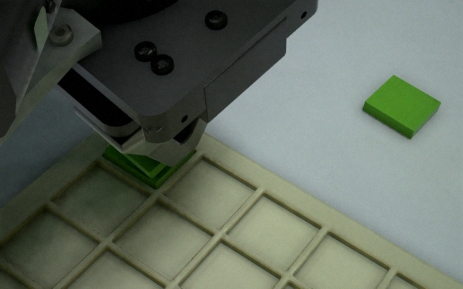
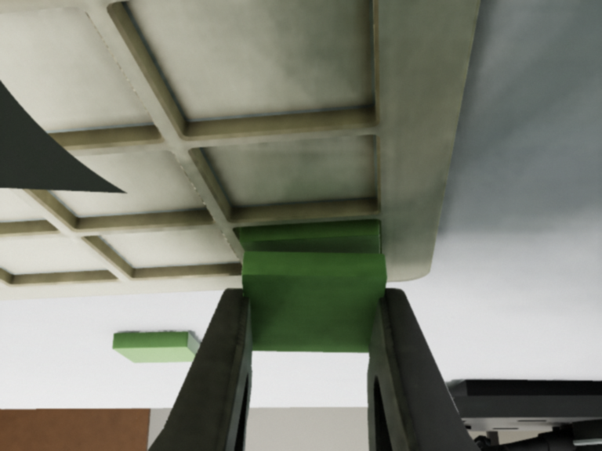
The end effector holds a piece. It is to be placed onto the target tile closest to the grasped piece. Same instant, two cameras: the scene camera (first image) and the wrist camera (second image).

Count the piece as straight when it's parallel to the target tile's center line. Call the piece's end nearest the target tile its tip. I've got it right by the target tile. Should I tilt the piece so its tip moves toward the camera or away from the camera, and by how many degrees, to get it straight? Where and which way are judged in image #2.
Tip toward the camera, 19°
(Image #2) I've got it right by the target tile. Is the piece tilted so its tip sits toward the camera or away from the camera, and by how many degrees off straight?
Tip away from the camera, 19°
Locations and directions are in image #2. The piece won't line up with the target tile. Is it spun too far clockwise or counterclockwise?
It's spun 8° too far clockwise.
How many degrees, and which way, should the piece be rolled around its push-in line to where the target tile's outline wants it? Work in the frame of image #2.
8° counterclockwise.
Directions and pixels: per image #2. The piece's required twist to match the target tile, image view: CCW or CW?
CCW
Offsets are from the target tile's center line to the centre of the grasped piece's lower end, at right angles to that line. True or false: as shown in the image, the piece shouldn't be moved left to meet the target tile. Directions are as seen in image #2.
True
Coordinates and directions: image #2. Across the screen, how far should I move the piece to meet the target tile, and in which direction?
0.8 mm to the right
